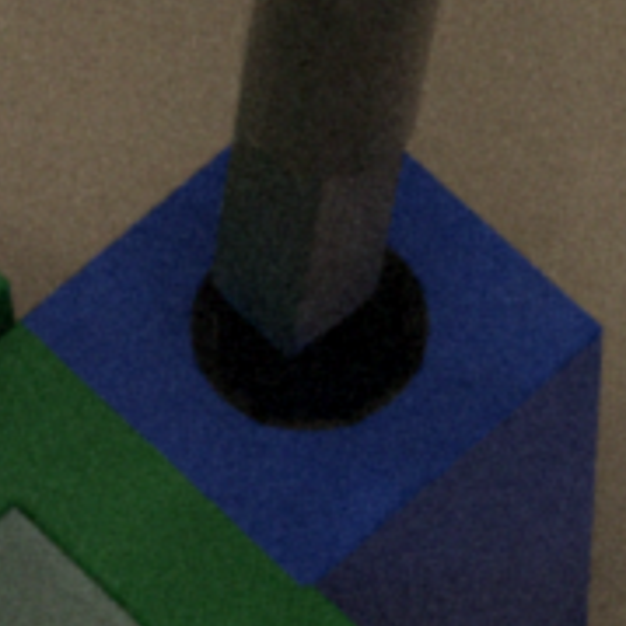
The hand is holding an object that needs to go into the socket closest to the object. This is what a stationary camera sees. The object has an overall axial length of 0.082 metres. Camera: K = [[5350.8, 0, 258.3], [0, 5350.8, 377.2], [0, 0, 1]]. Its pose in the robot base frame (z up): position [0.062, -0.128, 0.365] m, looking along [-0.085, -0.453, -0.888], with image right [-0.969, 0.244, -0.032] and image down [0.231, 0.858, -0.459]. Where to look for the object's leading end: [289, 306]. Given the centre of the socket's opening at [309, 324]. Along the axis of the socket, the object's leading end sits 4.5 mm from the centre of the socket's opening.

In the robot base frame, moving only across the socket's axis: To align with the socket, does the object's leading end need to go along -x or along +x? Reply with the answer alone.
-x

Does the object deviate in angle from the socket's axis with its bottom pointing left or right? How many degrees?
left, 7.8°

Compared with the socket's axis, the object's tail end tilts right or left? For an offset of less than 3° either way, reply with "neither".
right

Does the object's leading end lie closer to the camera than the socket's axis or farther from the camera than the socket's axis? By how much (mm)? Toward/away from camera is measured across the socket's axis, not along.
closer, 1 mm

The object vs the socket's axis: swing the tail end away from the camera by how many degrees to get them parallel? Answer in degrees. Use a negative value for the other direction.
-7.4

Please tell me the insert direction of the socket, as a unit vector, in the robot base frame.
[0.00, 0.00, -1.00]

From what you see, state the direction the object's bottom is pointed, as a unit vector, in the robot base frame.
[0.16, 0.10, -0.98]
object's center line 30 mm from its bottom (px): [339, 22]
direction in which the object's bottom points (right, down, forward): [-0.10, 0.57, 0.81]
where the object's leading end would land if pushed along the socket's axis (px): [291, 338]
